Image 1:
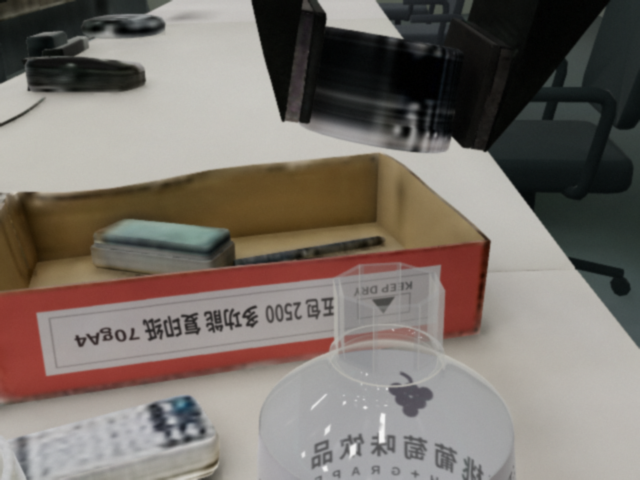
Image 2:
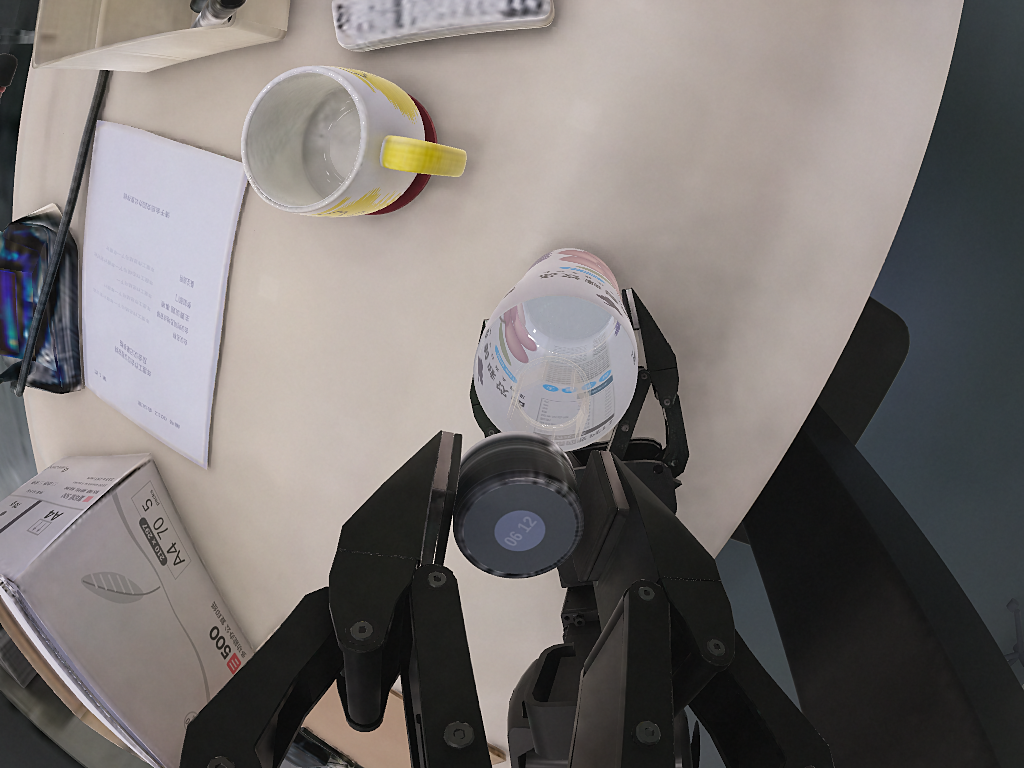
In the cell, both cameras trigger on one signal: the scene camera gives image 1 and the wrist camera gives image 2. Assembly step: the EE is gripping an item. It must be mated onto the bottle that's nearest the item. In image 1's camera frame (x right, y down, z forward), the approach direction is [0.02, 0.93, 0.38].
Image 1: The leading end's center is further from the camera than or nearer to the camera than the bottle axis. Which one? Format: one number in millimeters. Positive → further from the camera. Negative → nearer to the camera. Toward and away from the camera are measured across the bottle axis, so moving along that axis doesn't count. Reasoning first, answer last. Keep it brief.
Image 1: leading end at [373, 136], bottle at [388, 283]
Image 2: leading end at [513, 486], bottle at [547, 416]
Let g be the gap along the axis, d the offset away from image 1's camera, and s the offset to the right in image 1
s ≈ -3.6 mm
In image 1 it looks 30.5 mm out along the axis: 0.9 g + 0.43 d = 30.5
In image 2 it looks 19.3 mm out along the axis: 0.44 g - 0.86 d + 0.24 s = 19.3
Solving: g = 36.2 mm, d = -4.9 mm
So: -4.9
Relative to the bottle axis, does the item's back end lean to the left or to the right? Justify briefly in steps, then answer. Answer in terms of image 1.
Leading end at [373, 136]
20 mm back along its center line: [391, 38]
If it were straight, that would be at [373, 38]
The difference has a component of 17.9 px to the right
At about 5.02 px/mm, that's 17.9 / 5.02 = 3.6 mm
Its back end leans asin(3.6 / 20) = 10° that way, so its leading end points to the left
So: right
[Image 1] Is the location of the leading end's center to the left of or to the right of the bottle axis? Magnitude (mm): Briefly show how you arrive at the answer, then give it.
Leading end at [373, 136], bottle at [388, 283]
Gap along the axis ≈ 36.1 mm
Pushed straight on, it lands at [372, 292]
Its miss has a component of 15.8 px to the left
Scale that way ≈ 4.37 px/mm
Offset = 15.8 / 4.37 = 3.6 mm
So: left, 3.6 mm
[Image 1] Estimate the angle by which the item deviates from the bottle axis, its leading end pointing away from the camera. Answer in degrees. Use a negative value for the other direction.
-8
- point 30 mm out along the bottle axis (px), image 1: [390, 158]
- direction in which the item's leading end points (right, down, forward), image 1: [-0.17, 0.95, 0.26]
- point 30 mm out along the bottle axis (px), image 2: [536, 466]
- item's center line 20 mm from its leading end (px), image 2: [520, 531]
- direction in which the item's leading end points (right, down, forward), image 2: [-0.07, -0.33, 0.94]
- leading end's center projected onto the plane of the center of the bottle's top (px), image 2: [530, 423]
